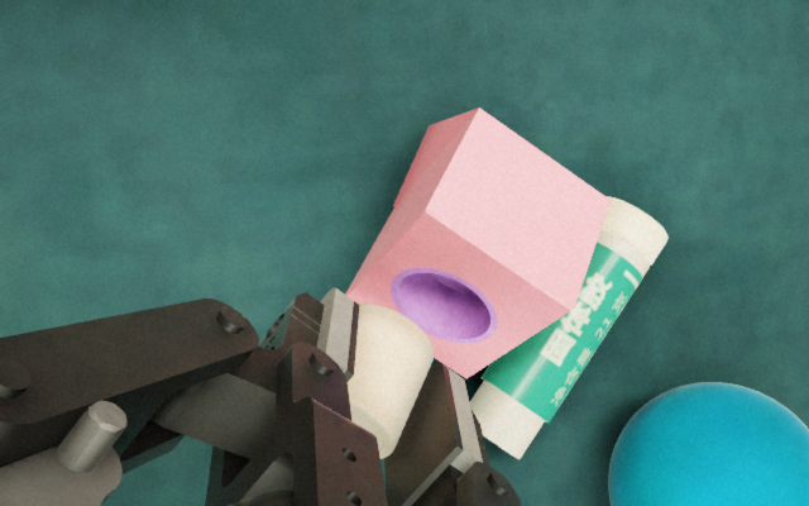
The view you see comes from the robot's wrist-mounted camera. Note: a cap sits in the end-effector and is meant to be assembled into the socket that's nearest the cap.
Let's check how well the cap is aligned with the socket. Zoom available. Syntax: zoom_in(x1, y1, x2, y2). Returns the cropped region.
zoom_in(230, 100, 560, 430)
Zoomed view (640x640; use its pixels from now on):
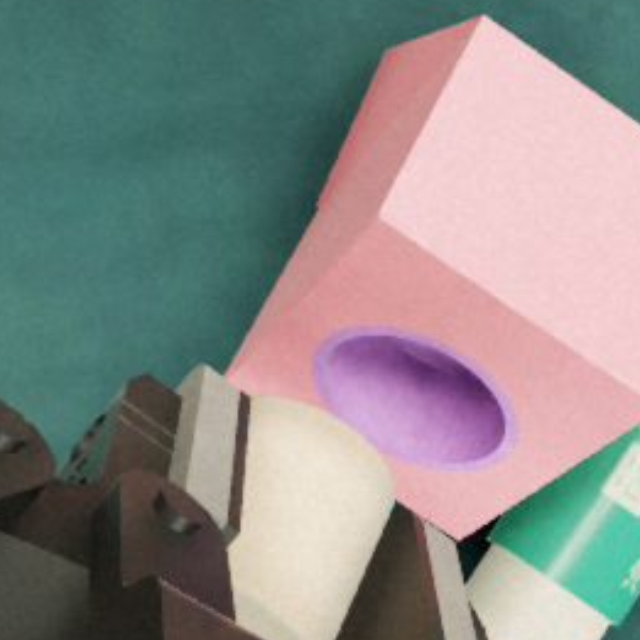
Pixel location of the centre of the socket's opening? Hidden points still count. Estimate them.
[413, 401]
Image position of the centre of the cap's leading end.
[300, 463]
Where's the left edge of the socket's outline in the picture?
[325, 358]
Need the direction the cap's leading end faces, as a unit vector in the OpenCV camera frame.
[0.36, -0.69, 0.63]
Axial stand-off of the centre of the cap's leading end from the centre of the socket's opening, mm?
19 mm
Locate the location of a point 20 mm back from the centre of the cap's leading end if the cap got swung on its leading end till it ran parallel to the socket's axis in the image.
[232, 597]
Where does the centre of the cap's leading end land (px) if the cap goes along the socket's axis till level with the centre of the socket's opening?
[357, 350]
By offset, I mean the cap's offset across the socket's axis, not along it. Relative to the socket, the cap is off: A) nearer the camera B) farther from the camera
A
